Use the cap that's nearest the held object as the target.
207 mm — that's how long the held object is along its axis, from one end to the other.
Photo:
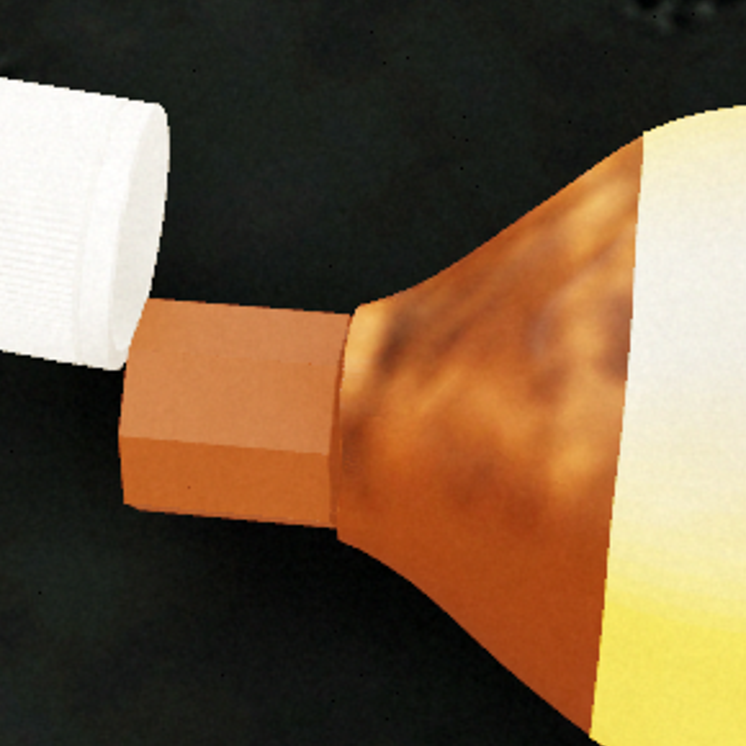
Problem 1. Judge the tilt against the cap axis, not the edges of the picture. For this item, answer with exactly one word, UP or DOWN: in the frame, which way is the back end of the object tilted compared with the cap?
UP
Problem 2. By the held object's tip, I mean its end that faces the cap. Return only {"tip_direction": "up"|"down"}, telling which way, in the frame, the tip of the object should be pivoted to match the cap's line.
{"tip_direction": "up"}
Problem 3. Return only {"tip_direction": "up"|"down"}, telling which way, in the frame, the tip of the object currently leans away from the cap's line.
{"tip_direction": "down"}
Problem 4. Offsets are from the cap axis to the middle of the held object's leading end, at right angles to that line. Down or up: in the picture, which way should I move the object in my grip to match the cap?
up
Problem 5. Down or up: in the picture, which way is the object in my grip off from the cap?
down
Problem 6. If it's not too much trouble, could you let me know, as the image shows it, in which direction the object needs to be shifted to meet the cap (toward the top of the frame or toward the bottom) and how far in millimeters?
Toward the top of the frame, 17.6 mm
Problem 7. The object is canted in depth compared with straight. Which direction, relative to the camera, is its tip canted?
Away from the camera
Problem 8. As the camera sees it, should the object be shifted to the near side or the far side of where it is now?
the far side
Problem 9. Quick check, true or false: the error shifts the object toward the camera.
True
